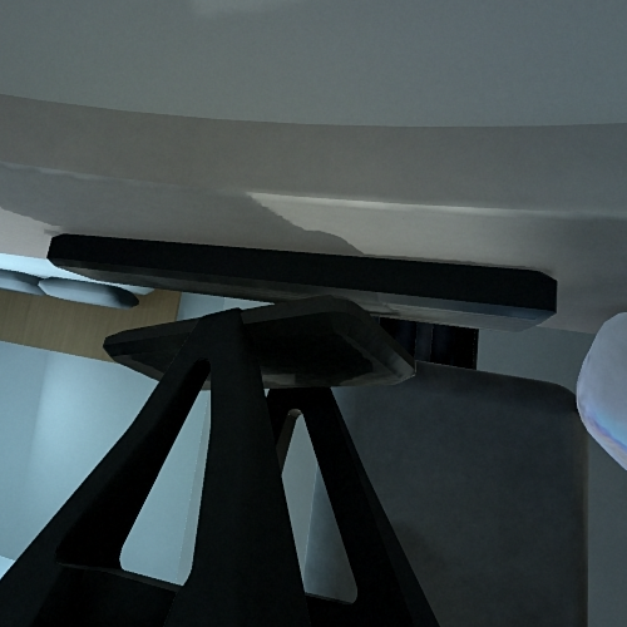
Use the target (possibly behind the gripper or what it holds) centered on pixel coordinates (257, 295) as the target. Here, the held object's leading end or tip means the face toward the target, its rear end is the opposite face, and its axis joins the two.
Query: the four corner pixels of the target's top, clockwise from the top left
[43, 263], [556, 321], [519, 334], [97, 281]

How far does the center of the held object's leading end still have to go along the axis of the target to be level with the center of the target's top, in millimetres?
13.7 mm

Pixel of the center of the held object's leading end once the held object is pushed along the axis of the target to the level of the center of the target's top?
[249, 297]

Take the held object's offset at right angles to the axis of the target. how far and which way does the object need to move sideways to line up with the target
2.4 mm right

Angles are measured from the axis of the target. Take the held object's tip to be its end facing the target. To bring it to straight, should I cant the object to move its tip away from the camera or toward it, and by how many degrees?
Tip toward the camera, 18.7°

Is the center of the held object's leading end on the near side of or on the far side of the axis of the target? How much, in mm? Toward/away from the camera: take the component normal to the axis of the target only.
Hard to tell from this view: probably between 1.0 mm to the far side and 13.0 mm to the far side. I'd look again from closer, or from another side.

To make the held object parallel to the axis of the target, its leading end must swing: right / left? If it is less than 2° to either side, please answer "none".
none

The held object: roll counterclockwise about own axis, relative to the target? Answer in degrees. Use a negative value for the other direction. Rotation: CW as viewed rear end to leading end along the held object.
+23.1
